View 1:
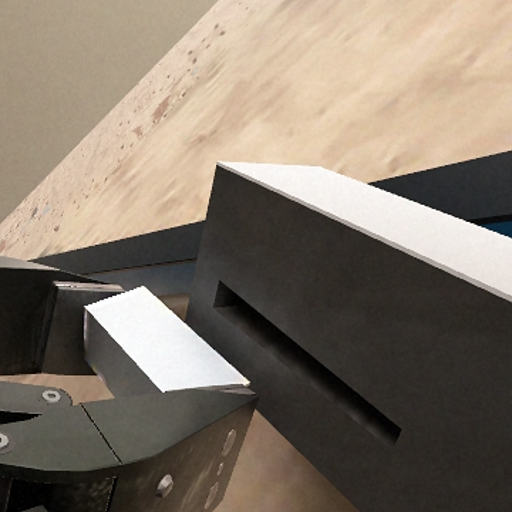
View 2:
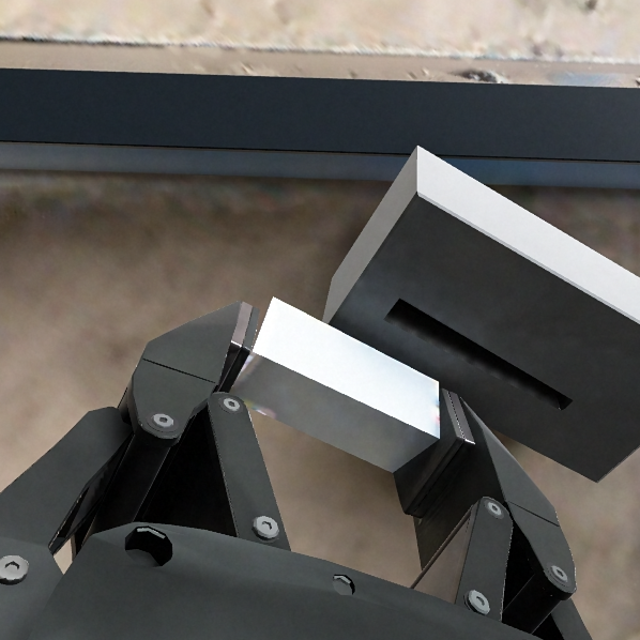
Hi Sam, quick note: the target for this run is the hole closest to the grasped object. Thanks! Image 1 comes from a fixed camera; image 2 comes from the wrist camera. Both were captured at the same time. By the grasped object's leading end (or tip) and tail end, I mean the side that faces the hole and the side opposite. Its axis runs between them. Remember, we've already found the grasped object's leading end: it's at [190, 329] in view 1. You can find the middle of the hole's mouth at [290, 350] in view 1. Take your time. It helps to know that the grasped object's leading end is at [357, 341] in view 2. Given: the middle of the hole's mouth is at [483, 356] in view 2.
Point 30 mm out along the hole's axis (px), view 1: [158, 371]
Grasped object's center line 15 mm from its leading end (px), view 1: [136, 346]
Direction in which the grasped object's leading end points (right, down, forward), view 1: [0.87, -0.25, 0.44]
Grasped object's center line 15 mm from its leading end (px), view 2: [350, 385]
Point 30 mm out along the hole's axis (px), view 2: [495, 438]
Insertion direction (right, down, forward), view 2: [0.11, -0.54, 0.83]
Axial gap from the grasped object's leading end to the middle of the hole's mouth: 3.0 mm
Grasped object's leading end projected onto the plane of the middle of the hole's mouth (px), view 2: [358, 334]
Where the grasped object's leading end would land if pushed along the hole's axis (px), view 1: [200, 328]
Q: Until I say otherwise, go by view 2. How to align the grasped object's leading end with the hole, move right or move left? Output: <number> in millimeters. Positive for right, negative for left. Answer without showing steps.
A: 30.9
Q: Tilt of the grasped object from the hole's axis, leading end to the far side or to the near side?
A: Near side
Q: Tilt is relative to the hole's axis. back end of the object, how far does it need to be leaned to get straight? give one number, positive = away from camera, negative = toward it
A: -9°
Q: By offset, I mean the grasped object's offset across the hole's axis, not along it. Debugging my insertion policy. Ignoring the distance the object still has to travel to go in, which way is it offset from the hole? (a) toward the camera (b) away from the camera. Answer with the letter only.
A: a
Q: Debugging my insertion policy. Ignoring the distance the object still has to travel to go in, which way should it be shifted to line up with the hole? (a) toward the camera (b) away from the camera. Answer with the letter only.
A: b
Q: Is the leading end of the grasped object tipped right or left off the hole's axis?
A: Right
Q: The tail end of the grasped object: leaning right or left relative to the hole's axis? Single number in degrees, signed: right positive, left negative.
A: -3
